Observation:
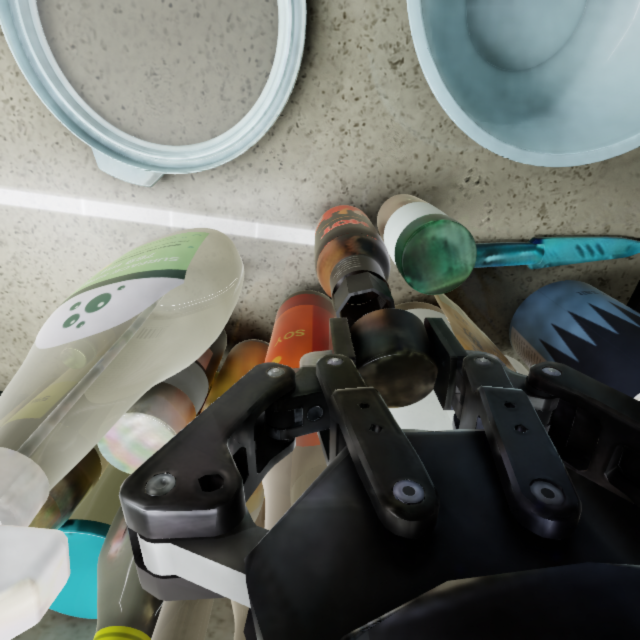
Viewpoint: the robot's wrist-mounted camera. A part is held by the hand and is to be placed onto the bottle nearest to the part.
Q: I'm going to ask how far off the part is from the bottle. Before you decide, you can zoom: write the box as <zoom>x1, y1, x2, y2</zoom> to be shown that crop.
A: <zoom>280, 270, 440, 430</zoom>
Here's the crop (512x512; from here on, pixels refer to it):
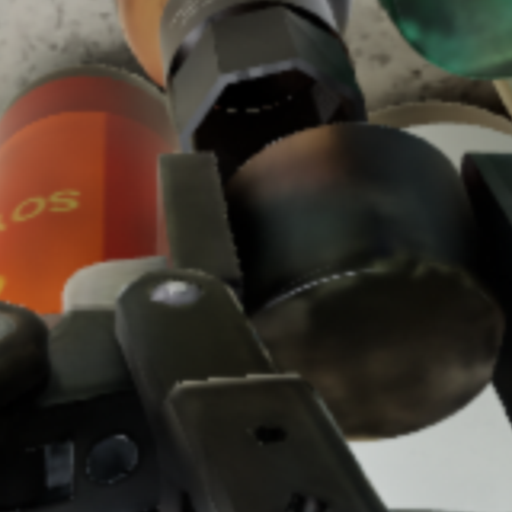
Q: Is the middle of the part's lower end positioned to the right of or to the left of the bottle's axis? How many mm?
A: 5.3 mm right
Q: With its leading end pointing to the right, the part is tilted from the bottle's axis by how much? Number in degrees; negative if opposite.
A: 4
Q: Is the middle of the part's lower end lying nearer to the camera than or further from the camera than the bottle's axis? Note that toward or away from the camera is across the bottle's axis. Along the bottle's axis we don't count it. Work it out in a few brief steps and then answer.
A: Leading end at (338, 218), bottle at (277, 149)
Gap along the axis ≈ 13.5 mm
Pushed straight on, it lands at (324, 173)
Its miss has a component of 36.0 px further from the camera
Scale that way ≈ 6.26 px/mm
Offset = 36.0 / 6.26 = 5.8 mm
=> Further
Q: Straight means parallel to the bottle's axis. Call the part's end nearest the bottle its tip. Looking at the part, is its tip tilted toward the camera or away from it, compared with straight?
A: toward
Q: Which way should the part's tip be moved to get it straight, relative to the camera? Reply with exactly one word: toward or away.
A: away
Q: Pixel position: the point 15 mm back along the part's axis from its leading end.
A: (355, 301)
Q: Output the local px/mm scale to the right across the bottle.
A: 7.1
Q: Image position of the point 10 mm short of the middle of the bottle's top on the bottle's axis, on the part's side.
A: (285, 181)
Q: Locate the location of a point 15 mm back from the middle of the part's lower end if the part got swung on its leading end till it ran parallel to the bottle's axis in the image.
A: (357, 276)
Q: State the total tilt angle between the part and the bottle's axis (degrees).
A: 15
